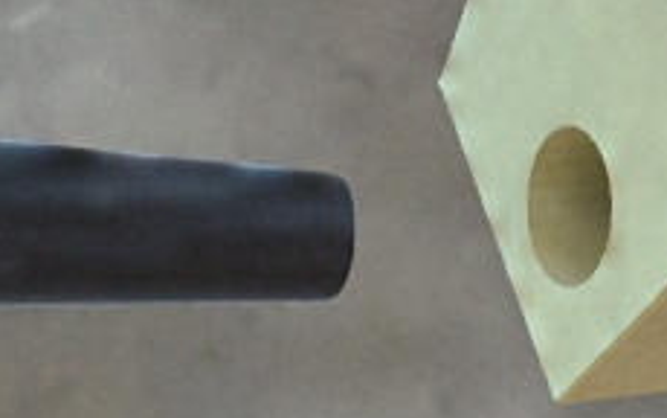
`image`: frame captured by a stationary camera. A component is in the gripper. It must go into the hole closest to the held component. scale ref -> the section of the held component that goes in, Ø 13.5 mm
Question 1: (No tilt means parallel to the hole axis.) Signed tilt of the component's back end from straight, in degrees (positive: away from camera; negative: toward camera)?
-5°

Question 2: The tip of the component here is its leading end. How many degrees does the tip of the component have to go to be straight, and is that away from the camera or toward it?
5°, toward the camera

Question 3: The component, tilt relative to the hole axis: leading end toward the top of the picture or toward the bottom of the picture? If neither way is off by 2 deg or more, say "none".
Down
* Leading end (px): (337, 238)
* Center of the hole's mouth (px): (565, 208)
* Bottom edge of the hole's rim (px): (568, 288)
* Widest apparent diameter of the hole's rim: 163 px
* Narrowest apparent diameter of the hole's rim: 85 px
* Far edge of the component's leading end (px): (317, 239)
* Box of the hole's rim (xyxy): [526, 125, 612, 288]
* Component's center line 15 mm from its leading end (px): (176, 232)
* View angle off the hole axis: 61 deg
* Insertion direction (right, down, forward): [0.99, -0.11, 0.08]
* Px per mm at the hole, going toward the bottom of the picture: 10.6
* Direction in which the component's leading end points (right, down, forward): [0.98, 0.01, 0.18]
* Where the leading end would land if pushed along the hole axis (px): (568, 214)
